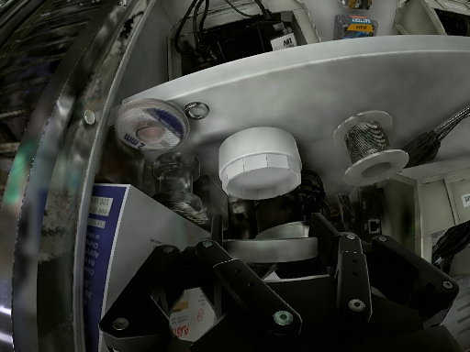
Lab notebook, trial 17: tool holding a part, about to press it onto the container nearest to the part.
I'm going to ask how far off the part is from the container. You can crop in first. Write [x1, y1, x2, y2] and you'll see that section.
[200, 100, 380, 280]
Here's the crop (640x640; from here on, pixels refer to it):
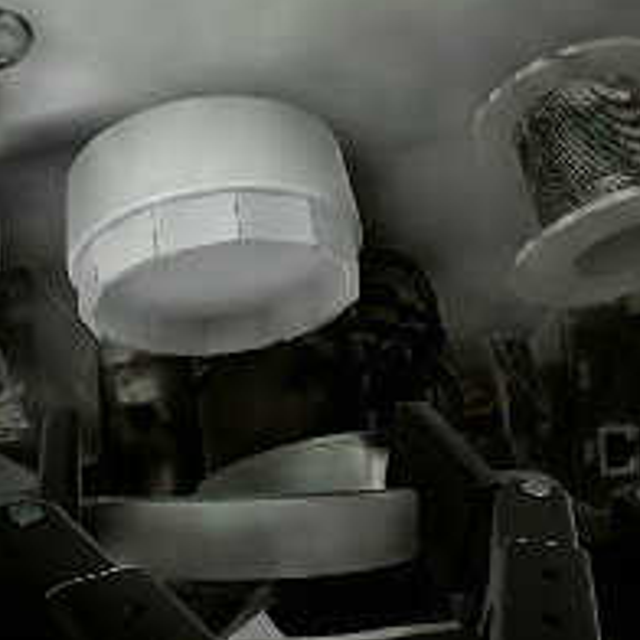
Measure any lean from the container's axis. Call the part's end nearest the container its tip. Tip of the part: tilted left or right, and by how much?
Right by 5°
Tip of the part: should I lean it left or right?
Left.
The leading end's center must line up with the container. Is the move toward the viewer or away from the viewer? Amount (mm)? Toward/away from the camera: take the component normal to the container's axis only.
0.4 mm away
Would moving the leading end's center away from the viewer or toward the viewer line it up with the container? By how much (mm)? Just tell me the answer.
0.4 mm away
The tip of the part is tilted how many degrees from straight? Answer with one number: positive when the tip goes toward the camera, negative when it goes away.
+12°
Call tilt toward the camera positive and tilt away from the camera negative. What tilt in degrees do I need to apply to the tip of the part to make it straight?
-12°
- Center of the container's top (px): [223, 306]
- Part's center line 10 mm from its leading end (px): [245, 548]
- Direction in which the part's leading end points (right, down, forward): [-0.01, -0.97, 0.24]
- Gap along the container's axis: 38.6 mm
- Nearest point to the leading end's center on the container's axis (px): [246, 495]
